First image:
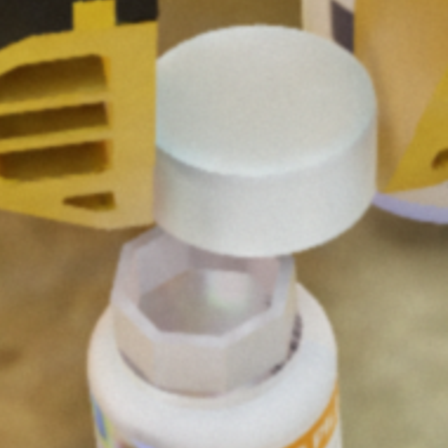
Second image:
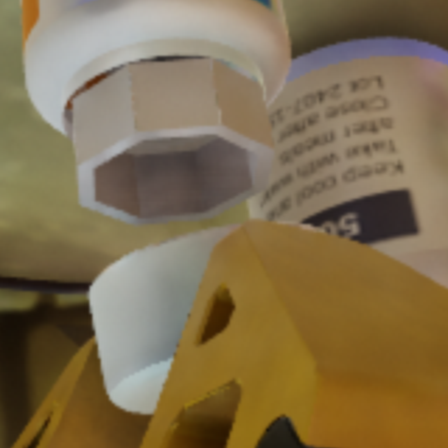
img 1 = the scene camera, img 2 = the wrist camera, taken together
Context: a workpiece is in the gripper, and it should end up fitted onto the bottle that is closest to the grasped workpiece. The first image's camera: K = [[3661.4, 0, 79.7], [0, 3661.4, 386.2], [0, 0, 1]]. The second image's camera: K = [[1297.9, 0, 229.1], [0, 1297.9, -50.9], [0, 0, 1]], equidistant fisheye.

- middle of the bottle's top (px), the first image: (204, 279)
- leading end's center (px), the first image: (257, 181)
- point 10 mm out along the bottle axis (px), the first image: (198, 211)
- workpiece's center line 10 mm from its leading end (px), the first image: (255, 103)
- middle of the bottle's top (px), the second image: (173, 179)
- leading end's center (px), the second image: (212, 269)
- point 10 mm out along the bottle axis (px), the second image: (187, 278)
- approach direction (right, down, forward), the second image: [-0.14, -0.77, 0.62]
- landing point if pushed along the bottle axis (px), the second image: (205, 222)
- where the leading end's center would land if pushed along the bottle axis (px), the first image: (259, 216)

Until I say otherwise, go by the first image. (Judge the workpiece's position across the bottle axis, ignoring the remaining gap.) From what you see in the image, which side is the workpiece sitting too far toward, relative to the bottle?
The right

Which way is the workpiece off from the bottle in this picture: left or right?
right

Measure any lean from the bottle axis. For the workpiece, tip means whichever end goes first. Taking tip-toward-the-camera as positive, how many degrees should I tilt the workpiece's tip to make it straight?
-7 degrees

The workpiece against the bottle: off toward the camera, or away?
away

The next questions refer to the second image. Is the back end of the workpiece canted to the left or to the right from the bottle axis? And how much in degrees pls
right, 4 degrees
